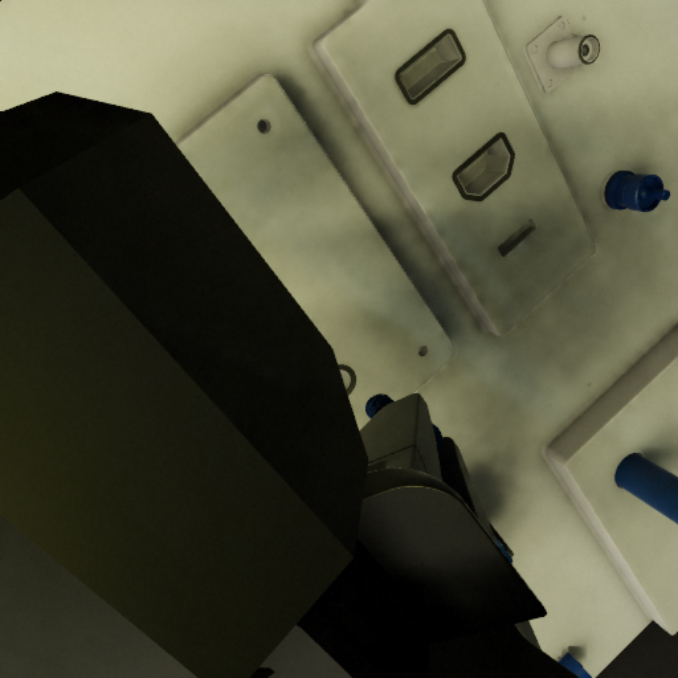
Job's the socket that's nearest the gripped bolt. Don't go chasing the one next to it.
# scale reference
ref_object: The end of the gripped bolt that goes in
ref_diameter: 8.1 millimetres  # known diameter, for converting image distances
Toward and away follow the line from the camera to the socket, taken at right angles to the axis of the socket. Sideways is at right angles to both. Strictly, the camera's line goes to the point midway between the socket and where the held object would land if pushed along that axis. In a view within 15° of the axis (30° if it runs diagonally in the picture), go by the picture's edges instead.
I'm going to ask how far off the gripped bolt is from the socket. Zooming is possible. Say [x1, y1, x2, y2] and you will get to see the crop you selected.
[280, 310, 420, 450]
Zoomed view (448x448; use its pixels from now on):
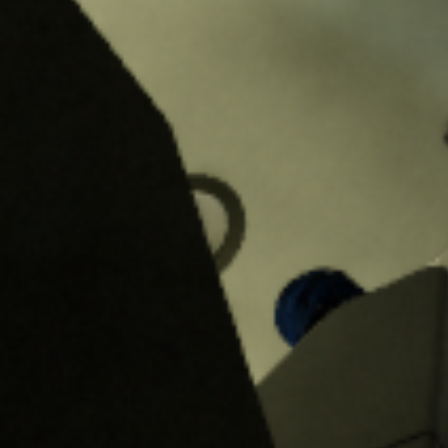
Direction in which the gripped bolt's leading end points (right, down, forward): [-0.30, -0.24, 0.92]
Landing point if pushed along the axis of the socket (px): [195, 197]
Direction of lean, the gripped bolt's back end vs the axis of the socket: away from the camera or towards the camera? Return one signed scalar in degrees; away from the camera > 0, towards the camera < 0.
-6
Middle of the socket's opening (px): [189, 232]
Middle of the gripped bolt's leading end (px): [315, 308]
